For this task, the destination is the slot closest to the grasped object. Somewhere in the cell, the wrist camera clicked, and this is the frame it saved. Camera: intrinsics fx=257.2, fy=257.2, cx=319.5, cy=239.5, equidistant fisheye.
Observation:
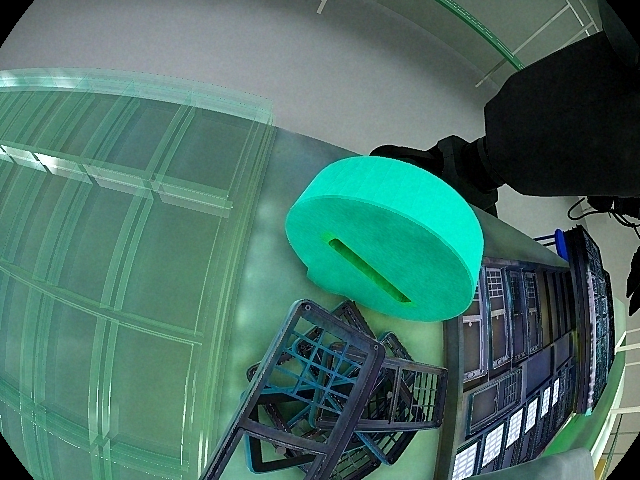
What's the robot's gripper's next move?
Tilt the grasped object's tail end 5 degrees to the left, pivoting on its leading end. Shift the grasped object 0.005 m further from the camera. Then slide it straight in.
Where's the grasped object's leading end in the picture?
(346, 323)
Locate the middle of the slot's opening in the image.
(372, 274)
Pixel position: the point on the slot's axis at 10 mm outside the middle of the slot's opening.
(364, 289)
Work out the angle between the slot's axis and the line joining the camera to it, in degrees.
64 degrees
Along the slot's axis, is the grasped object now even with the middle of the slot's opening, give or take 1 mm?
no
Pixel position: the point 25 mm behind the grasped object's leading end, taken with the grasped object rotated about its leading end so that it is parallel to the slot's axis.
(320, 370)
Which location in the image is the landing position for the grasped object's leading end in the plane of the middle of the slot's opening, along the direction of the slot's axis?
(373, 270)
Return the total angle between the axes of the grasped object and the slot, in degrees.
5 degrees
